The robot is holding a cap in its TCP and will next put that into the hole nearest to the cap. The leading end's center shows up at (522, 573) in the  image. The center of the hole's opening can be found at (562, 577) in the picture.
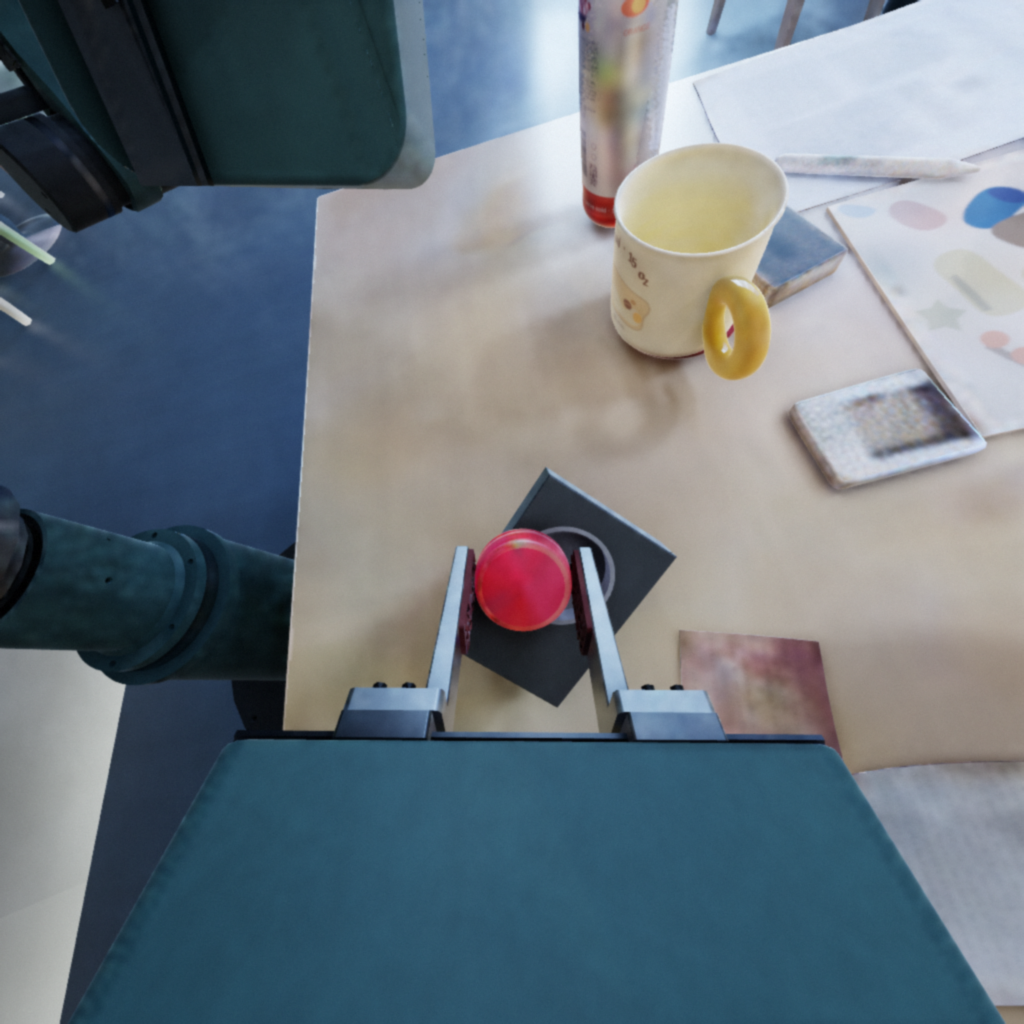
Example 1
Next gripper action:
Swing the cap's rear end 3 degrees away from the camera, pivoting on its leading end. Shift the cap 17.2 mm right and 5.0 mm away from the camera. Then guide it straight in.
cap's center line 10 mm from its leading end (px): (522, 581)
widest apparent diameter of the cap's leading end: 93 px
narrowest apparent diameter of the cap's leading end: 88 px
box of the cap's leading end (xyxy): [476, 528, 568, 616]
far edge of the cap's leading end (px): (529, 616)
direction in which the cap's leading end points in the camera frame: [0.01, -0.19, 0.98]
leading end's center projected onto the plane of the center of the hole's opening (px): (522, 572)
